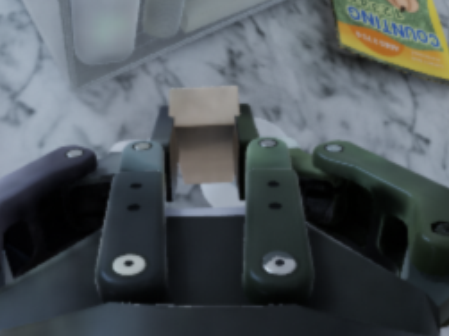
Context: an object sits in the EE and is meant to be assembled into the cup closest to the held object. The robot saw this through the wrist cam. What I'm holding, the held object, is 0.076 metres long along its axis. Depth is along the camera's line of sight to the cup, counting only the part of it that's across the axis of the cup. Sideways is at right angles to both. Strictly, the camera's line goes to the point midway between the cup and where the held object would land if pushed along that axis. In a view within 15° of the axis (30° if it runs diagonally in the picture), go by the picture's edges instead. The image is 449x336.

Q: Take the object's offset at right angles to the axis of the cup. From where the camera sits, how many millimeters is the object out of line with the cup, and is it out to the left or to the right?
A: 17 mm, to the left
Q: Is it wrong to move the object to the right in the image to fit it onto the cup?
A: No
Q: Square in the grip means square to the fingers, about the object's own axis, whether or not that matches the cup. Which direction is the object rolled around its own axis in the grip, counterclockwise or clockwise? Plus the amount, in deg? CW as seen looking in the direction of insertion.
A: Counterclockwise, 1.7 degrees
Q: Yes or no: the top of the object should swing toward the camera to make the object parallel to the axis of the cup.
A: No
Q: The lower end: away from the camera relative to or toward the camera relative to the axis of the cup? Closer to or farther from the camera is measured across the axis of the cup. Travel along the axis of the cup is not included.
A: Toward
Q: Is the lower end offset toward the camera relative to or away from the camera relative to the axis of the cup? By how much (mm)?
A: Toward, 25 mm
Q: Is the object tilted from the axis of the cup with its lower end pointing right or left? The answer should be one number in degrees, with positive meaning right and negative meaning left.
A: +7.7
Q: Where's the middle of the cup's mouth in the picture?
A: (254, 154)
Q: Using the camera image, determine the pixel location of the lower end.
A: (208, 169)
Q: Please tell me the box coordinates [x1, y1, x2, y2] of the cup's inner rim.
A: [214, 118, 293, 193]
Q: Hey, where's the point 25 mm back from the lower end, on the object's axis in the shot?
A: (207, 153)
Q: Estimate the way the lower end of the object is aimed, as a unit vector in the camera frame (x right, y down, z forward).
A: [0.00, 0.52, 0.85]
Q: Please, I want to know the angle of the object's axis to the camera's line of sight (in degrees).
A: 17.1 degrees
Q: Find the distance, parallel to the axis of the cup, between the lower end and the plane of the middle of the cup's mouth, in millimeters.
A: 7 mm
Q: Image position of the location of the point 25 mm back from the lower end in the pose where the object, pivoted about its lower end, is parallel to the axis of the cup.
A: (218, 149)
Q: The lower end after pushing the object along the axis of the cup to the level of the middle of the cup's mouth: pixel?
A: (205, 174)
